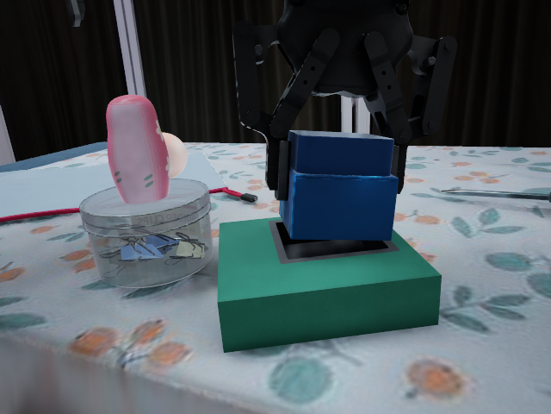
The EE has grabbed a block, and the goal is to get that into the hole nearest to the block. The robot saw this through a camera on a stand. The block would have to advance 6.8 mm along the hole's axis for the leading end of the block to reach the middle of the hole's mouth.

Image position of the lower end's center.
[330, 225]
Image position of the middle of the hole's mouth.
[326, 234]
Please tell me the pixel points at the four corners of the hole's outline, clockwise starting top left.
[275, 222], [358, 214], [389, 248], [287, 259]
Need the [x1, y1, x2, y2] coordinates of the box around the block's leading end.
[278, 213, 392, 240]
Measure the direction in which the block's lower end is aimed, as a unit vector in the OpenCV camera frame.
[-0.05, 0.97, 0.23]
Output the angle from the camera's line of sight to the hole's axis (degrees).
67°
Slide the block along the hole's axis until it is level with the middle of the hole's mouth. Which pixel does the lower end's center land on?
[330, 234]
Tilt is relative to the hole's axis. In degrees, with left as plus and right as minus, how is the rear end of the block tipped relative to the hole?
-6°
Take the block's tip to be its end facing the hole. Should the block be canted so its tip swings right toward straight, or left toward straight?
Right
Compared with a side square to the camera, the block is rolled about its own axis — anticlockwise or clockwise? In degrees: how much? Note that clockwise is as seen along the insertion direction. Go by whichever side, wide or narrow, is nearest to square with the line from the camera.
Anticlockwise, 15°
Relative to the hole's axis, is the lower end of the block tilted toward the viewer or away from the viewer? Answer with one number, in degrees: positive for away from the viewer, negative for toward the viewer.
-6
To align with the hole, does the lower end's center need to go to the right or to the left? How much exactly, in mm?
Left, 2.3 mm
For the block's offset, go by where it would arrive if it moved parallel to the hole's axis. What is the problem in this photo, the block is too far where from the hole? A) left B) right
B
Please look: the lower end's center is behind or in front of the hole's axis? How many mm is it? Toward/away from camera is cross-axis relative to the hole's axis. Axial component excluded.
In front, 1.4 mm
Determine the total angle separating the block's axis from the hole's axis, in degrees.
9°
